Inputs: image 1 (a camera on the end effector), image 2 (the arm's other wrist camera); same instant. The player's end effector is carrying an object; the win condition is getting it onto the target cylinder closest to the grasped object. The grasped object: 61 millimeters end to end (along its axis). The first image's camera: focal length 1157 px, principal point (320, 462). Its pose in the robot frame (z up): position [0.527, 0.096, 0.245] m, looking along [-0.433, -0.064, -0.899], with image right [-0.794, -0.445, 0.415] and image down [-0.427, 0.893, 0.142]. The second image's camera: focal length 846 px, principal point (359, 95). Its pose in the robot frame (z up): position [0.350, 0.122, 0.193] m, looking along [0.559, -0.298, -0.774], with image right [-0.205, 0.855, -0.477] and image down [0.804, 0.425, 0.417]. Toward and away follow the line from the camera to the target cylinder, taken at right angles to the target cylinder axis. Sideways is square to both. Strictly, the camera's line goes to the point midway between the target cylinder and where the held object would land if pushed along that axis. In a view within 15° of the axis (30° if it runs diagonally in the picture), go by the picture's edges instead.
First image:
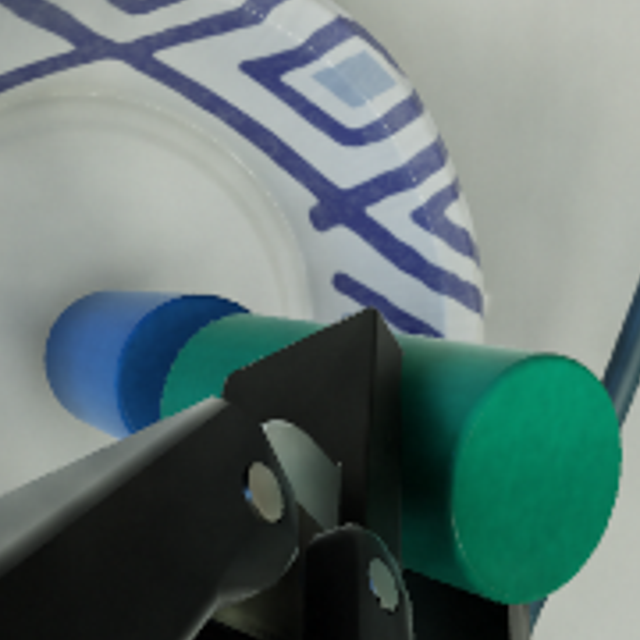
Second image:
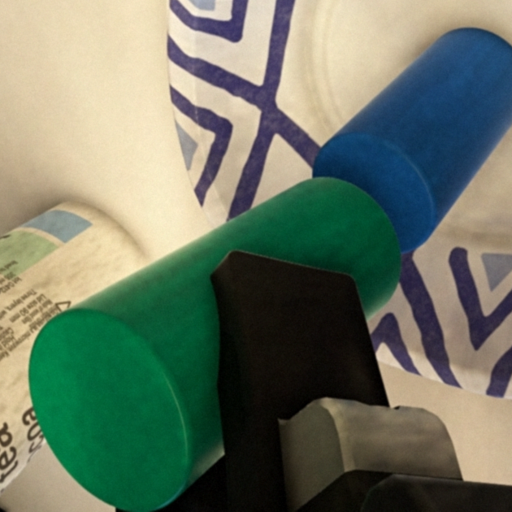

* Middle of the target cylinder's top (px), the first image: (204, 383)
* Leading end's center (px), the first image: (239, 406)
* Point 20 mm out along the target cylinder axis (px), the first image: (248, 394)
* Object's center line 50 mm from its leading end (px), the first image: (475, 465)
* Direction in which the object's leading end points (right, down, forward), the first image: [-0.61, -0.17, 0.78]
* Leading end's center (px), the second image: (336, 247)
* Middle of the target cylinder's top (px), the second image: (370, 197)
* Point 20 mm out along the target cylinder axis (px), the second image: (320, 251)
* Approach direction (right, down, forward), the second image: [0.48, -0.42, 0.77]
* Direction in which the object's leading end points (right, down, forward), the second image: [0.47, -0.20, 0.86]
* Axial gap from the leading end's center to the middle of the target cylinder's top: 17.7 mm
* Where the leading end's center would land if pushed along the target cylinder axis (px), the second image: (378, 199)
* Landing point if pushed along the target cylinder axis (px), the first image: (202, 396)
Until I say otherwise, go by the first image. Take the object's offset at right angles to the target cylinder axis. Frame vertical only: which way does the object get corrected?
Toward the top
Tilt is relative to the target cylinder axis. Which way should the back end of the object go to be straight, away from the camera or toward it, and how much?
Toward the camera, 13 degrees.
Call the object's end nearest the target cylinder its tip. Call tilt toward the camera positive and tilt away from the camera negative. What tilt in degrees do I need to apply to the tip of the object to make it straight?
-13°
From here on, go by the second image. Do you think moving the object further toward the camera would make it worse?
Yes
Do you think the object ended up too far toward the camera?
Yes
